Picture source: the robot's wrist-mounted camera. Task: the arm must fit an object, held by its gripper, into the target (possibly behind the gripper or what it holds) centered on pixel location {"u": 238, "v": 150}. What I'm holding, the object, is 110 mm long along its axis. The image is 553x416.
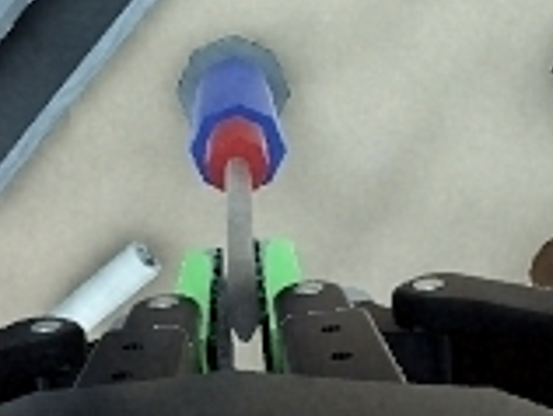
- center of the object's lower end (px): (236, 143)
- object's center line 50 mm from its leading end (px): (239, 208)
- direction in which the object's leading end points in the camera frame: [-0.01, -0.26, 0.97]
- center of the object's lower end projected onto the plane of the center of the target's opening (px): (236, 139)
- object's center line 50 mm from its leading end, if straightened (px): (241, 202)

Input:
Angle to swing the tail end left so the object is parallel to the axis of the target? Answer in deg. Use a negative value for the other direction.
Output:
-1

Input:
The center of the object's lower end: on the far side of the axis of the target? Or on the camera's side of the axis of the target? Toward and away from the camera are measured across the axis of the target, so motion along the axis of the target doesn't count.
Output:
camera's side

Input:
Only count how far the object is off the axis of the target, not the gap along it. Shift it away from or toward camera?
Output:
Away

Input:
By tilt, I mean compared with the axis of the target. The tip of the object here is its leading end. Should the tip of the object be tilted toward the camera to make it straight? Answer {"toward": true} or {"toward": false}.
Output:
{"toward": false}

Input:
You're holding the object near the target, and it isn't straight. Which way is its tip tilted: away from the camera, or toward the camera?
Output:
toward
